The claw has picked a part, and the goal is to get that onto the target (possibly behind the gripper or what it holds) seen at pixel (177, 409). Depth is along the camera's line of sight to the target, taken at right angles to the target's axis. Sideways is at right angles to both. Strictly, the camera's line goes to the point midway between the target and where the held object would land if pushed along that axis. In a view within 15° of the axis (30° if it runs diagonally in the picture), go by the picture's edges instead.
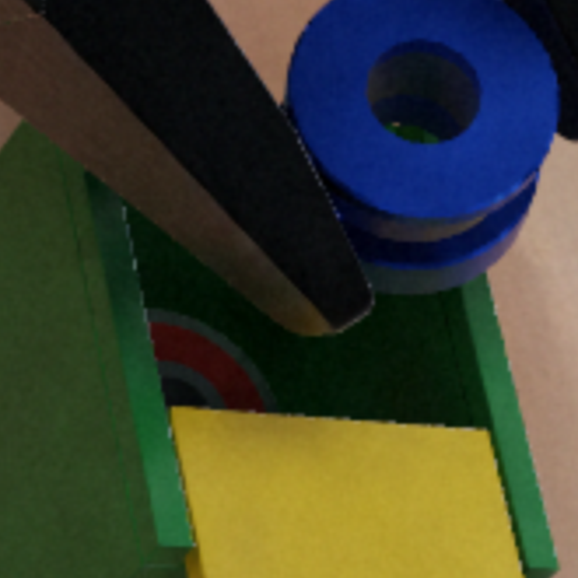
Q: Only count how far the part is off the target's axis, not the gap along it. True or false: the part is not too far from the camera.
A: False
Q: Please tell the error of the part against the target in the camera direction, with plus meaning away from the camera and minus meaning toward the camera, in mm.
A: +4 mm
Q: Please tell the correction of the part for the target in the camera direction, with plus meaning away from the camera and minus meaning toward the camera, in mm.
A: -4 mm
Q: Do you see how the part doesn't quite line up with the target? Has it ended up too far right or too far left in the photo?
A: It's ended up too far right.
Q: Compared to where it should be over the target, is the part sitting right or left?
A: right
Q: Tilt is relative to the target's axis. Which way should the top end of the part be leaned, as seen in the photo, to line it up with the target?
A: Right
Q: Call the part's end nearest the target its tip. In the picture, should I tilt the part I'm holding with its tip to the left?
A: Yes
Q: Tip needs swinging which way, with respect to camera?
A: Toward the camera.
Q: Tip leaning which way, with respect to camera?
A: Away from the camera.
